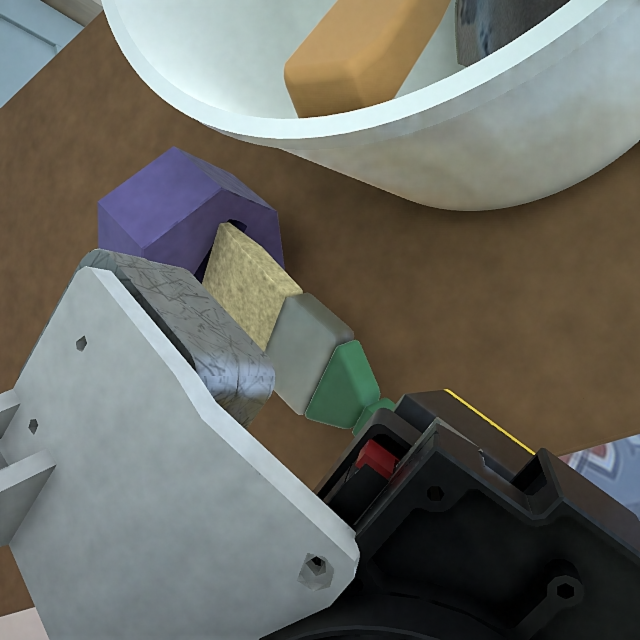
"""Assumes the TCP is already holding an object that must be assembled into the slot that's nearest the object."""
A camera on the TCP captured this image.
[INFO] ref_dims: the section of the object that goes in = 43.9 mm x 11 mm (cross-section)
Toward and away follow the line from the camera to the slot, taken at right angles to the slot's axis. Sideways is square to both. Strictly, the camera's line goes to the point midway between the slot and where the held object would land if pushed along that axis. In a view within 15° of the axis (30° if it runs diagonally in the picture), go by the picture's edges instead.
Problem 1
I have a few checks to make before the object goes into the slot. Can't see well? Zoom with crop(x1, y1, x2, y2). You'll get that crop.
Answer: crop(90, 190, 360, 460)
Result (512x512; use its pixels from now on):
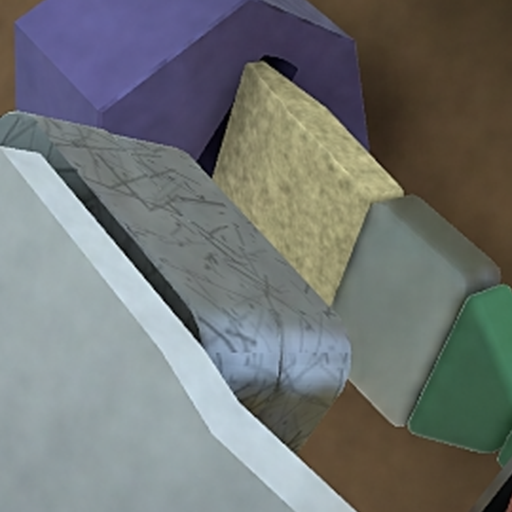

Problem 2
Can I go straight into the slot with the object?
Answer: No. Roll the object 20° clockwise, as seen from its back end. Then slide it straight in.
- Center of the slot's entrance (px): (229, 144)
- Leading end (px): (229, 144)
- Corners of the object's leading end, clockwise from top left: (244, 60), (264, 58), (216, 220), (197, 224)
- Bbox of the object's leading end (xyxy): [197, 58, 264, 224]
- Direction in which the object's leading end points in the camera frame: [-0.67, -0.59, 0.45]
